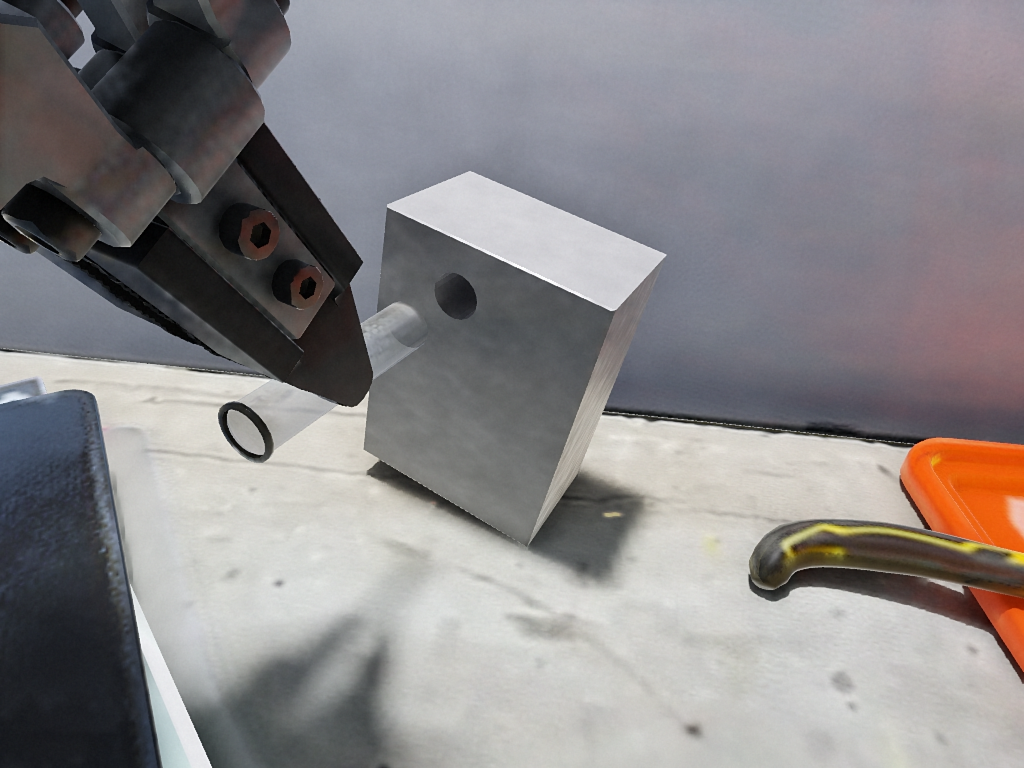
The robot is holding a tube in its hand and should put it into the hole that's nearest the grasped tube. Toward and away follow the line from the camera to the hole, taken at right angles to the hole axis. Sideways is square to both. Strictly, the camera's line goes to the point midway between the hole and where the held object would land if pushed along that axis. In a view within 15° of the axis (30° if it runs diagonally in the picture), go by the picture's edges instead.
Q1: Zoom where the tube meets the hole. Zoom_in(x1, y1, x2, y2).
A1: zoom_in(230, 150, 550, 470)
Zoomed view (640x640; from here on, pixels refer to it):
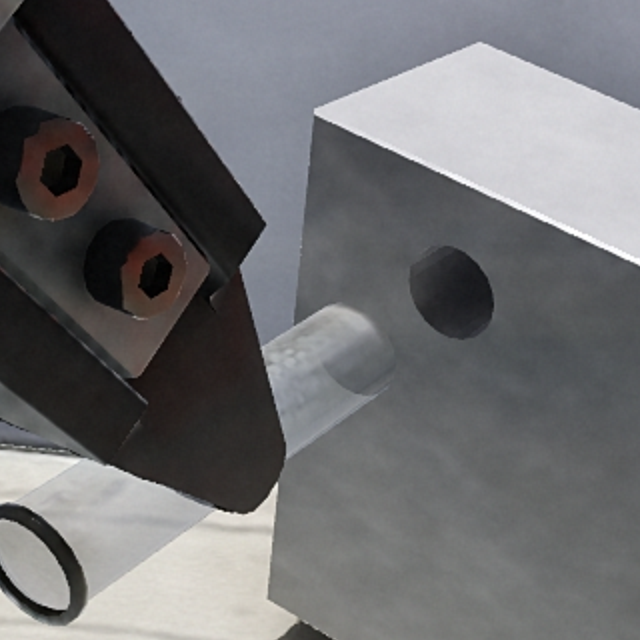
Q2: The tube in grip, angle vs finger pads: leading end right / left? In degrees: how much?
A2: Left, 1°
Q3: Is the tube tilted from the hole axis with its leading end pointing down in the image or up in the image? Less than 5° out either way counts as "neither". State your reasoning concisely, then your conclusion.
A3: Leading end at (353, 350)
30 mm back along its center line: (152, 484)
If it were straight, that would be at (152, 483)
The difference has a component of 0.8 px down in the image
At about 11.43 px/mm, that's 0.8 / 11.43 = 0.1 mm
Its back end leans asin(0.1 / 30) = 0° that way
Final answer: neither
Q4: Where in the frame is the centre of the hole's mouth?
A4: (450, 293)
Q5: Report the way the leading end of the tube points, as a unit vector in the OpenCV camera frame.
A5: [0.47, -0.47, 0.75]
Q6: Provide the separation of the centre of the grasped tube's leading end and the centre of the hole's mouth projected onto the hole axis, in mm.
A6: 15.1 mm
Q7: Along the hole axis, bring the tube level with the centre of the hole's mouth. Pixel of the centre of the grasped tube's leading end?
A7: (431, 298)
